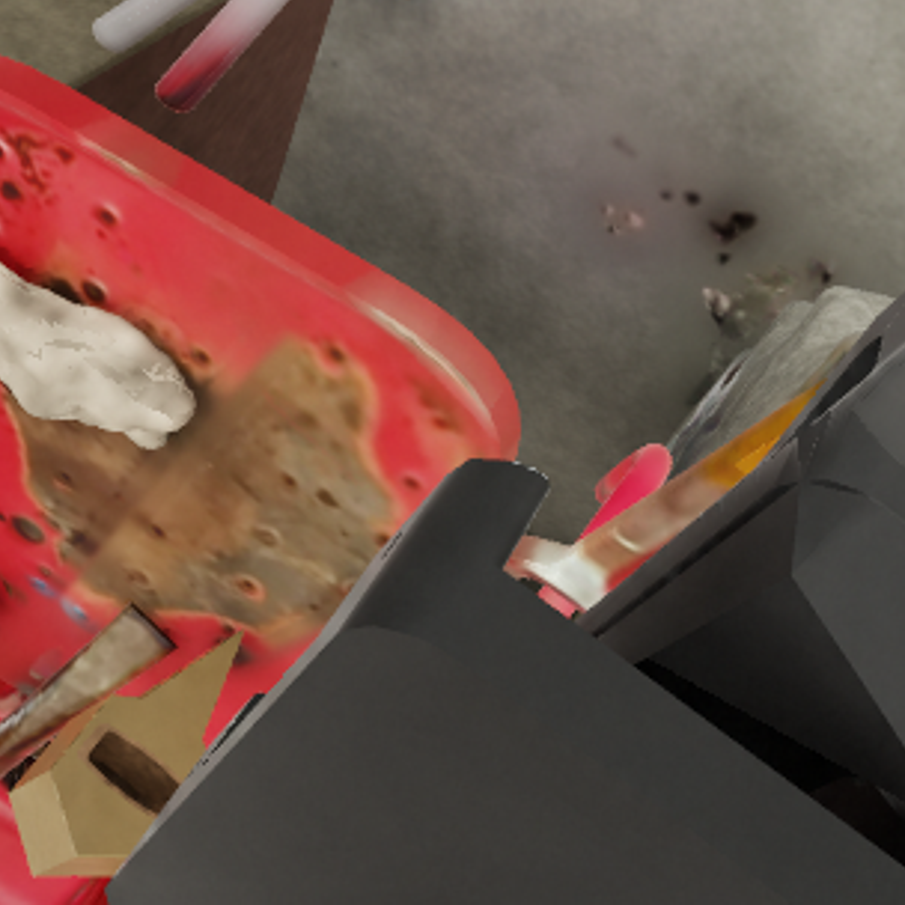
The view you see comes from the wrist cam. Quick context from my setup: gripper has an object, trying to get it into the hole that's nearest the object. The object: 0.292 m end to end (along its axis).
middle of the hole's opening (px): [136, 774]
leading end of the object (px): [538, 602]
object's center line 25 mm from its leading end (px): [572, 581]
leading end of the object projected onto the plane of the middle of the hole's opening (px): [118, 806]
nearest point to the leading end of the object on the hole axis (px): [551, 561]
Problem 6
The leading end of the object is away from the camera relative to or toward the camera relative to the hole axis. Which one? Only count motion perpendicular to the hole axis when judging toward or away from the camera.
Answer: toward
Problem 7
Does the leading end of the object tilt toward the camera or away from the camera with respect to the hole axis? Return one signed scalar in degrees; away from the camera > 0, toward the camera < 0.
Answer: 18
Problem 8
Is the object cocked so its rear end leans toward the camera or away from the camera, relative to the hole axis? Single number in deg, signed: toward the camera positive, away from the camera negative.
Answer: 18
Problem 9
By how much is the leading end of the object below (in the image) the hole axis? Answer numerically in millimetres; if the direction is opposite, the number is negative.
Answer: 7.8
